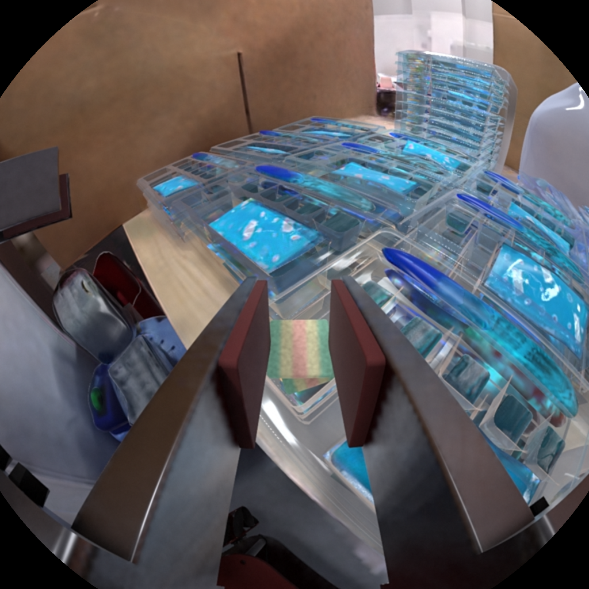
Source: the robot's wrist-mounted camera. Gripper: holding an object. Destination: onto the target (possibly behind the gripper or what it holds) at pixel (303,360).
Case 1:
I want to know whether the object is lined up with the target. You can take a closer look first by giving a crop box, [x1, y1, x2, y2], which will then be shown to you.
[210, 290, 340, 420]
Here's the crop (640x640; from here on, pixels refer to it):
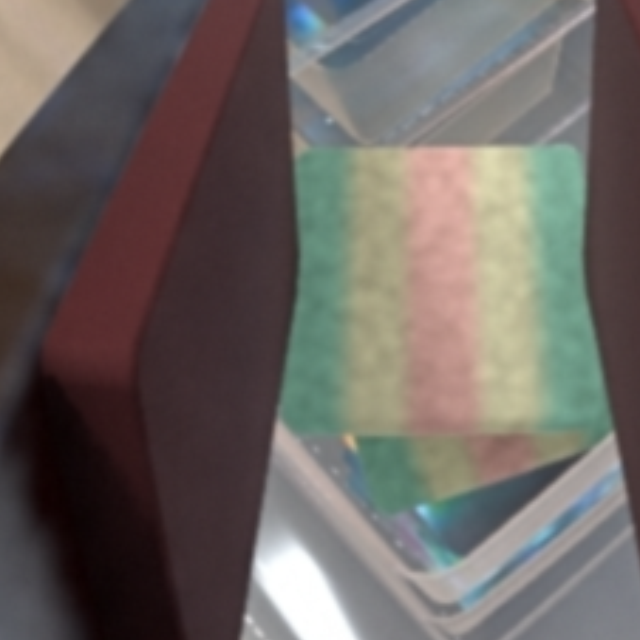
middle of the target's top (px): (462, 346)
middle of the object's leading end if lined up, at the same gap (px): (450, 271)
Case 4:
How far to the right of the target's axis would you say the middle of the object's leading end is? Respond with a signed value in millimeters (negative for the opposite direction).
-0.9
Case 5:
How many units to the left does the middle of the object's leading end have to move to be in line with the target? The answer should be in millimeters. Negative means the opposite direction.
-0.9
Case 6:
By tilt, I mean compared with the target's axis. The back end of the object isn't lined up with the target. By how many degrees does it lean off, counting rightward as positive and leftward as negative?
+5°
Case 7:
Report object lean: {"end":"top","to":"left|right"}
{"end":"top","to":"right"}
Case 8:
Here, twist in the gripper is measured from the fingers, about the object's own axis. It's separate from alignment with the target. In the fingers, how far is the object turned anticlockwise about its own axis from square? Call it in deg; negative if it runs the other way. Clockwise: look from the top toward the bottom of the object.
0
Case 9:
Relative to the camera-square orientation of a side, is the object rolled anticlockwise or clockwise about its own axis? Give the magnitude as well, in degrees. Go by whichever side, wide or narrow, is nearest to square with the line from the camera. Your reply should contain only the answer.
2° anticlockwise
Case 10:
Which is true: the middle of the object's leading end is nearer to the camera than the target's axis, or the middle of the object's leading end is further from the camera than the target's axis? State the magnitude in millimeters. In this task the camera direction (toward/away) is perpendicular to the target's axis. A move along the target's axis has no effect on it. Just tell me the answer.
1.6 mm nearer
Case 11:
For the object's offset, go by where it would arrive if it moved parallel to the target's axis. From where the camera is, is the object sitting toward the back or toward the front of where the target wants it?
front
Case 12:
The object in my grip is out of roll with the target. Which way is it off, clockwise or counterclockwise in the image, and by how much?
Clockwise, by 17°.
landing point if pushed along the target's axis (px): (454, 367)
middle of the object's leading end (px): (441, 293)
